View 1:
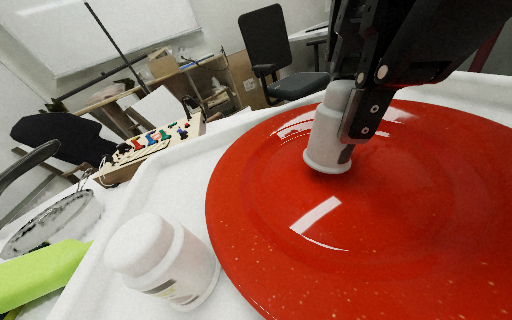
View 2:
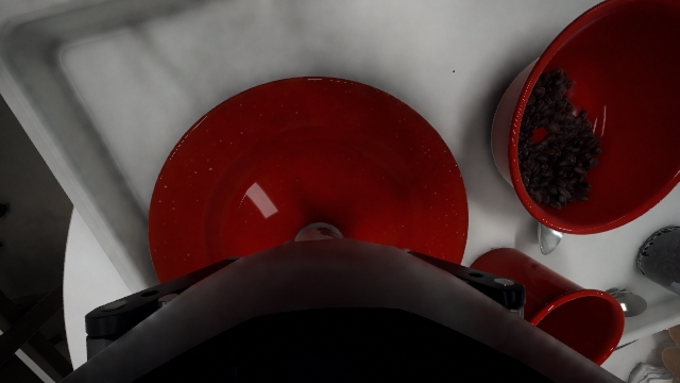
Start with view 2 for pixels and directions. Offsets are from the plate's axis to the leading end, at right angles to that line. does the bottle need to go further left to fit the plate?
no

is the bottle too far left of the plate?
yes

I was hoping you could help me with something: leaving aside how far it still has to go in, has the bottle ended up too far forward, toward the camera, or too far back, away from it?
back

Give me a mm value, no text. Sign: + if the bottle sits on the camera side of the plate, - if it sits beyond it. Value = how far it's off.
-3.1

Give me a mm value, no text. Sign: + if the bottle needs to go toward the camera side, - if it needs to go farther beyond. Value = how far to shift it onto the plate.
3.1

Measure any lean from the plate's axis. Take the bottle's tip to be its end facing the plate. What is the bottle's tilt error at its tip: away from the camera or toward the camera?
The tip is off by 15° away from the camera.

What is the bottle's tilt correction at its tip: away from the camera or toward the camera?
The tip needs 15° toward the camera.

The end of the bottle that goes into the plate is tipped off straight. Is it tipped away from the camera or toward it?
away
